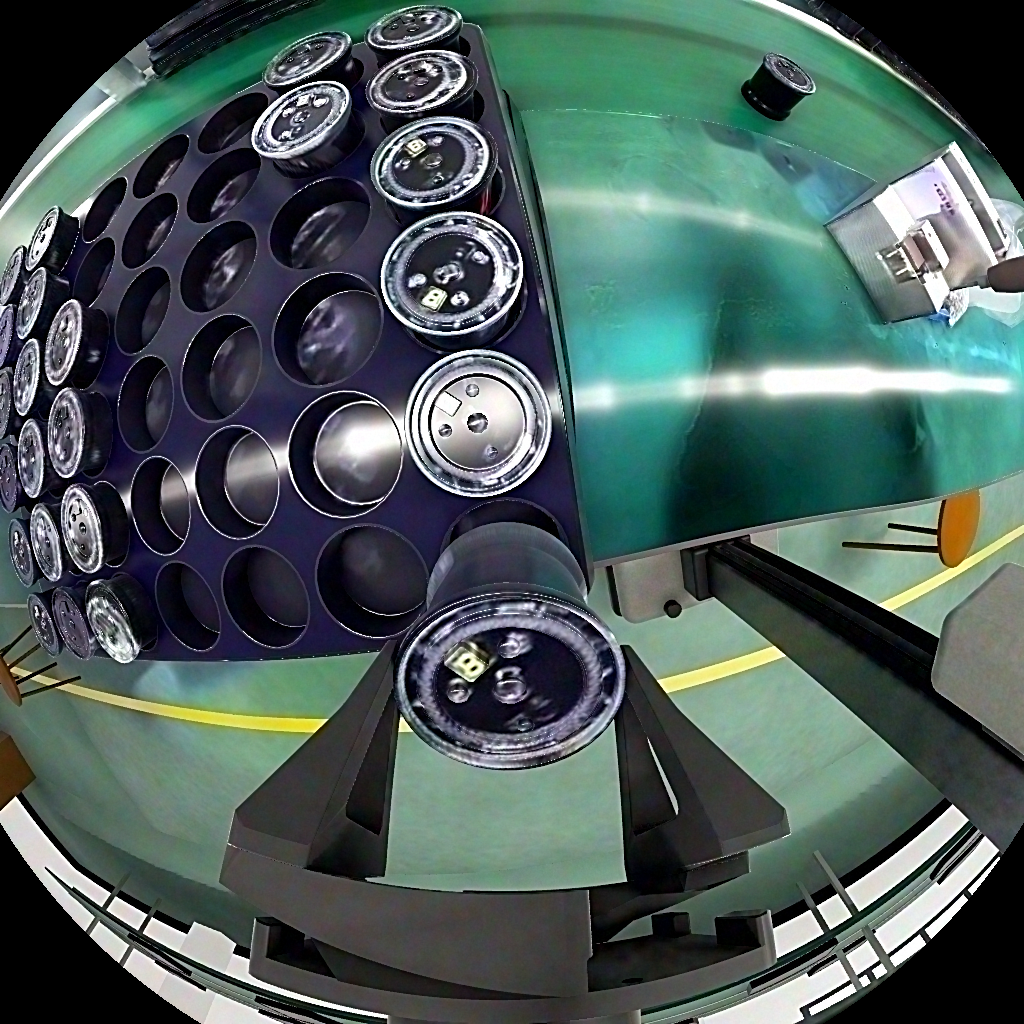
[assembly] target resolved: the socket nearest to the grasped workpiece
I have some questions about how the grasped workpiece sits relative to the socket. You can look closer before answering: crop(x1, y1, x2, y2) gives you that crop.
crop(310, 390, 680, 760)
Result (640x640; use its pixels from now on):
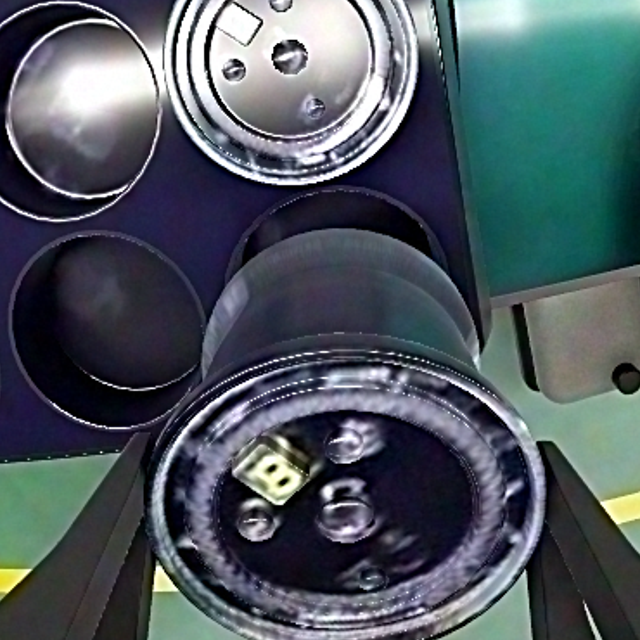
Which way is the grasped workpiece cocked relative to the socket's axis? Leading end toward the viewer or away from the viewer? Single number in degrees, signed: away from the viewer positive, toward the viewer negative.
-3.8
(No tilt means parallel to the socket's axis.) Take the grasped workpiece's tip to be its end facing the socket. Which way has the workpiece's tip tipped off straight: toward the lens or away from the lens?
Toward the lens, by 3.8°.
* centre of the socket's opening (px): (337, 296)
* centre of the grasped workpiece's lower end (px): (340, 355)
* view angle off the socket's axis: 17.1°
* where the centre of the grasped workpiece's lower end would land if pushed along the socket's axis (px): (338, 295)
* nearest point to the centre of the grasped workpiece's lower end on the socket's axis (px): (339, 356)
